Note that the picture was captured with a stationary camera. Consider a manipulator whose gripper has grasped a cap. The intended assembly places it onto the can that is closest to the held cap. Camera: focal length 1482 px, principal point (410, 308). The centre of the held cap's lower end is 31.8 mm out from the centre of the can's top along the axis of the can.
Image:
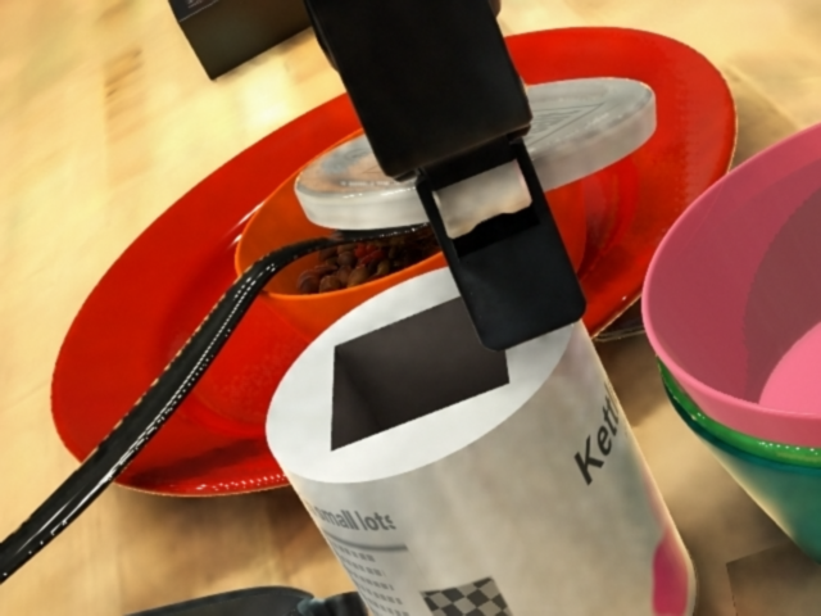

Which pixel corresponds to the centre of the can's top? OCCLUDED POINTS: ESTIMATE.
(416, 363)
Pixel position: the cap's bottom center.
(478, 165)
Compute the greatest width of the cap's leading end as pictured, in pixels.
363
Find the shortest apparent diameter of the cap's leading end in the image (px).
81
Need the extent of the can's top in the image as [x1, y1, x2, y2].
[266, 258, 573, 481]
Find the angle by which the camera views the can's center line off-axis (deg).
59
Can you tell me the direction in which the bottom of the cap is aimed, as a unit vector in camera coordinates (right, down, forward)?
[0.26, 0.92, 0.30]
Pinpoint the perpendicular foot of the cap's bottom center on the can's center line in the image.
(353, 249)
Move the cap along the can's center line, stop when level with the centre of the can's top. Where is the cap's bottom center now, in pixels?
(533, 280)
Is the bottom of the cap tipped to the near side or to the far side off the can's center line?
Near side
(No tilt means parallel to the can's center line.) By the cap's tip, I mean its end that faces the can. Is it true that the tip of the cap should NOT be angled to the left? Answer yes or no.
yes
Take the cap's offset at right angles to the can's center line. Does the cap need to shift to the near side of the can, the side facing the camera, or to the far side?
near
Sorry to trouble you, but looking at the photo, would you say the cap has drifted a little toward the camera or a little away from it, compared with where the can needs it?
away
